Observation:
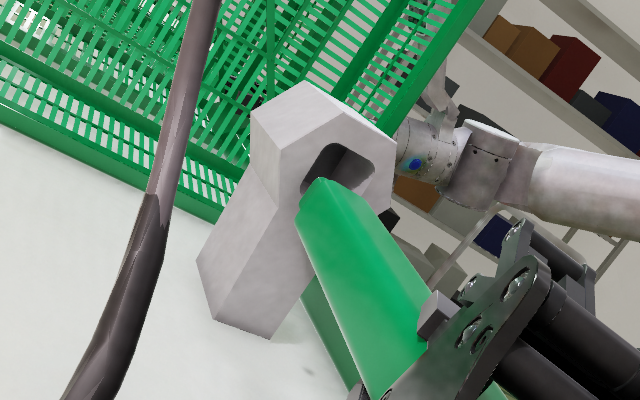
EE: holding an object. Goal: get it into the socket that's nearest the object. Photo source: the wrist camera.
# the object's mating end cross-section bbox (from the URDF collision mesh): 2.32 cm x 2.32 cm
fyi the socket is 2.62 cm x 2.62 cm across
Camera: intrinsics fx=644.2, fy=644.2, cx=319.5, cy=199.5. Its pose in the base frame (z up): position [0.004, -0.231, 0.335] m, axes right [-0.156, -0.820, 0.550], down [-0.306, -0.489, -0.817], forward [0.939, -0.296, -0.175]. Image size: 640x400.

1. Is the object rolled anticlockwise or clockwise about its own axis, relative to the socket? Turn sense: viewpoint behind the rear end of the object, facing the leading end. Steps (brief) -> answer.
Across its leading end, its midline runs from (311, 215) to (334, 182)
Matched to the socket, that would run from (311, 216) to (334, 182)
So it's rolled about 2° clockwise
So: clockwise
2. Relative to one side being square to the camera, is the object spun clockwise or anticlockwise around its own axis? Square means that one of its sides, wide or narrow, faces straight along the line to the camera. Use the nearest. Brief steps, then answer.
Across its leading end, its midline runs from (311, 215) to (334, 182)
Square to the camera, that would run from (304, 209) to (340, 189)
So it's rolled about 27° anticlockwise
So: anticlockwise
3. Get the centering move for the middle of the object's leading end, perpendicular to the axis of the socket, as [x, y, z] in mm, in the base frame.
[0.7, -3.8, 8.7]
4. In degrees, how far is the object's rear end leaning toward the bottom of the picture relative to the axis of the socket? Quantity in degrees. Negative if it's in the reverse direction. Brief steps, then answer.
Leading end at (322, 199)
50 mm back along its center line: (358, 262)
If it were straight, that would be at (370, 259)
The difference has a component of 1.1 px toward the bottom of the picture
At about 2.71 px/mm, that's 1.1 / 2.71 = 0.4 mm
Its rear end leans asin(0.4 / 50) = 0° that way
So: 0
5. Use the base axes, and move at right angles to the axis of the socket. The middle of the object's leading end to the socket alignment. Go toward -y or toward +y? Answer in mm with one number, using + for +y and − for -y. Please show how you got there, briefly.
Move to the right ≈ 8.2 mm, along [0.15, -0.80, 0.58]
Move toward the bottom of the picture ≈ -4.9 mm, along [0.11, -0.57, -0.82]
y: 8.2 × -0.8 + -4.9 × -0.57 = -3.8 mm
So: -3.8
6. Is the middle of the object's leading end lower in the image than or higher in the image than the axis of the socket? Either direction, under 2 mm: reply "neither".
lower
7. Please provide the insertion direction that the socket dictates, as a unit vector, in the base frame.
[0.98, 0.18, 0.00]
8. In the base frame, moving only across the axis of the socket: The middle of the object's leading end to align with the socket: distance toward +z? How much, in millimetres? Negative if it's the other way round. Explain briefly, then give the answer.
Move to the right ≈ 8.2 mm, along [0.15, -0.80, 0.58]
Move toward the bottom of the picture ≈ -4.9 mm, along [0.11, -0.57, -0.82]
z: 8.2 × 0.58 + -4.9 × -0.82 = 8.8 mm
So: 8.8
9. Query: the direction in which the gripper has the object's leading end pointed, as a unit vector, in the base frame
[0.99, 0.12, 0.05]
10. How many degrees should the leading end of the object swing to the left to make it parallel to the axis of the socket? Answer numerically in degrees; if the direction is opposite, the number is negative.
5
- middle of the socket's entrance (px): (337, 180)
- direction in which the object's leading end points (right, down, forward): [-0.23, -0.41, 0.88]
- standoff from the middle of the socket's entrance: 5.8 mm
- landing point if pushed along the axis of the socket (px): (318, 193)
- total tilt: 5°
